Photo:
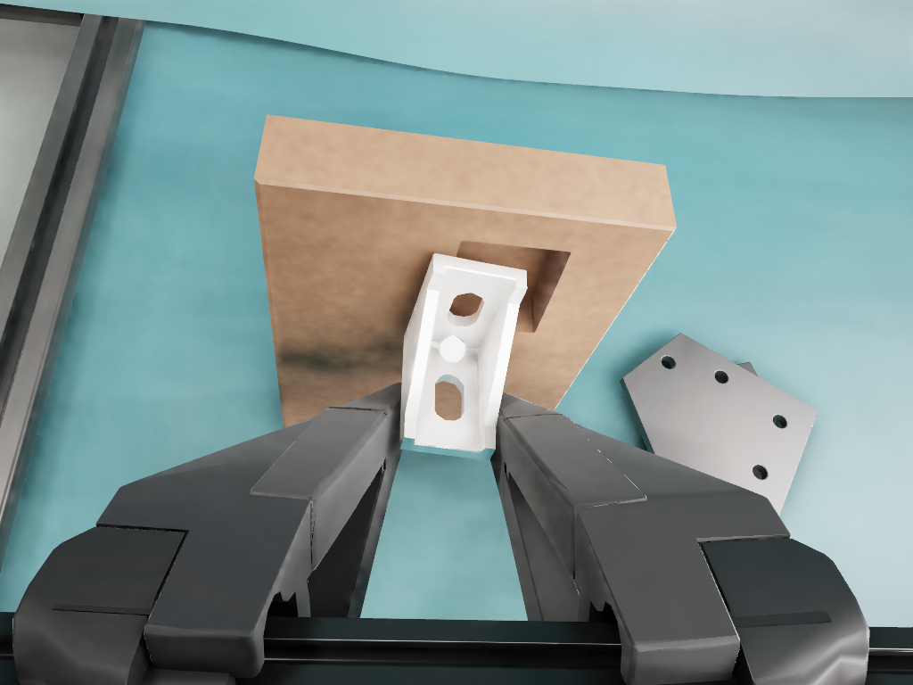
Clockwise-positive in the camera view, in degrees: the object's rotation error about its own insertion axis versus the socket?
5°

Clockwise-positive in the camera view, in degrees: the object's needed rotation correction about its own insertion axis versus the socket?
-5°

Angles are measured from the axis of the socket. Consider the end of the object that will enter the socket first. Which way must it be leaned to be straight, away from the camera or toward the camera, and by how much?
Toward the camera, 6°

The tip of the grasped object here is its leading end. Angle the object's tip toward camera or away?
toward

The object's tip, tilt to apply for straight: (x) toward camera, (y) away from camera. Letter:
x

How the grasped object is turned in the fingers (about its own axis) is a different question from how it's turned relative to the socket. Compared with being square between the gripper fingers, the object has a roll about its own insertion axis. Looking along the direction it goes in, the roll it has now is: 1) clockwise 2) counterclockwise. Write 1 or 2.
1

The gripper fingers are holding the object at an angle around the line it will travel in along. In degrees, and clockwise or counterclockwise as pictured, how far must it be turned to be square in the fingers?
13 degrees, counterclockwise

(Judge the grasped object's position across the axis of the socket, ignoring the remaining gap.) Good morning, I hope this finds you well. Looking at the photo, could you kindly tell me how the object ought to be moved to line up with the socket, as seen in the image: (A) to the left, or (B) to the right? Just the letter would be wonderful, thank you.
B

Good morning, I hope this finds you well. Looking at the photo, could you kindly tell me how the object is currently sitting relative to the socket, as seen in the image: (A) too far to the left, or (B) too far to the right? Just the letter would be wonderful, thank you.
A
